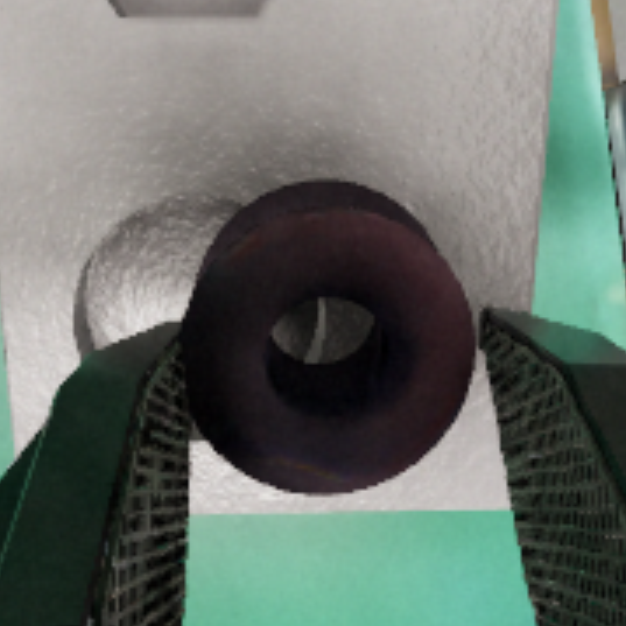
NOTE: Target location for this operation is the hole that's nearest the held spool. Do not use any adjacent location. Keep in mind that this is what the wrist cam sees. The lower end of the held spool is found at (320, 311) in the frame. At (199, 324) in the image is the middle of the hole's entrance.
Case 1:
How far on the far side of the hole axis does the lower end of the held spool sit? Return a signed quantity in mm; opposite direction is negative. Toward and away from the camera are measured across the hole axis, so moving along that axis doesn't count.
-5.8
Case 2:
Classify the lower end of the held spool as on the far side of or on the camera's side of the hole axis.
Camera's side
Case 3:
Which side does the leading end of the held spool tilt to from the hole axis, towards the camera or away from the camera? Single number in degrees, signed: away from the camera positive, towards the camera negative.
-1
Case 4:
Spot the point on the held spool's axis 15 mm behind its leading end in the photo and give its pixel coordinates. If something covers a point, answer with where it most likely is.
(331, 355)
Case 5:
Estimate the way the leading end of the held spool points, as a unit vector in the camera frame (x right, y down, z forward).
[-0.02, -0.32, 0.95]
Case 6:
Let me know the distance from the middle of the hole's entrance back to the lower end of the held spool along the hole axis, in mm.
12.4 mm
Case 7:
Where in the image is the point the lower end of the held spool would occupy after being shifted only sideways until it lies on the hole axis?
(193, 355)
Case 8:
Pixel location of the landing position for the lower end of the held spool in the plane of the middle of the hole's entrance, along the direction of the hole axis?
(314, 285)
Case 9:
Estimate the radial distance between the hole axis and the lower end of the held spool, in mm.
17.4 mm
